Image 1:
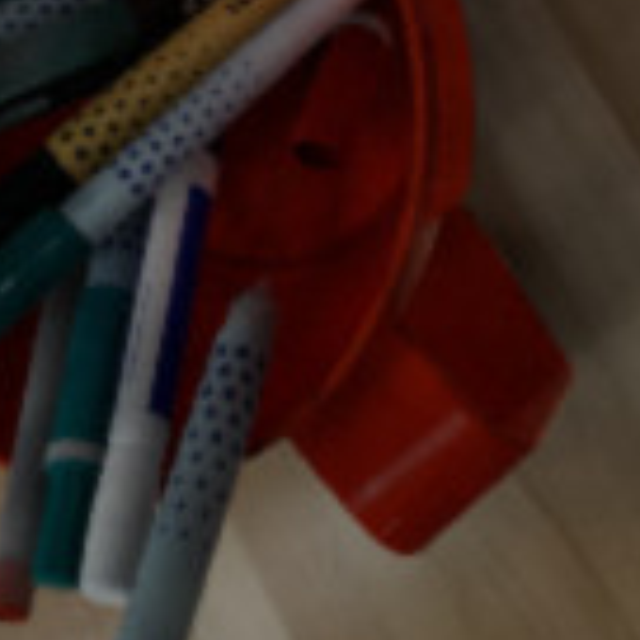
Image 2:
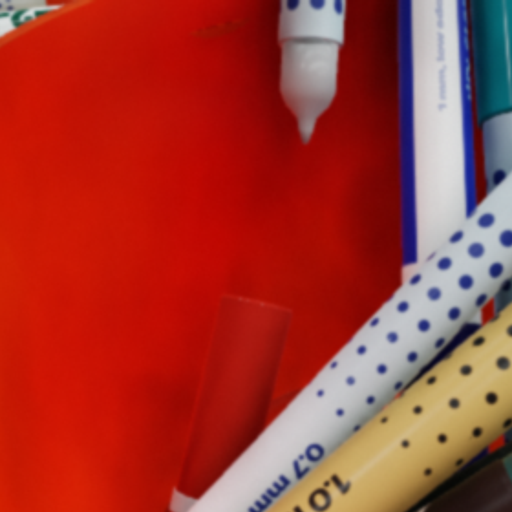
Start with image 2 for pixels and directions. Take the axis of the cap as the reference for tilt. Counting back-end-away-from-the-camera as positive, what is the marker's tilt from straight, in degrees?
-6.3 degrees

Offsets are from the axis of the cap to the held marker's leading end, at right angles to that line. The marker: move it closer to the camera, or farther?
Closer

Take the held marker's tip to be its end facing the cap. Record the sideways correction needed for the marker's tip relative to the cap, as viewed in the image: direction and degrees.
Left, 10.4°

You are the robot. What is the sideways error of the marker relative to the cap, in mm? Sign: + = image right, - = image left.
+1.8 mm

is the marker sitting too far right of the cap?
yes
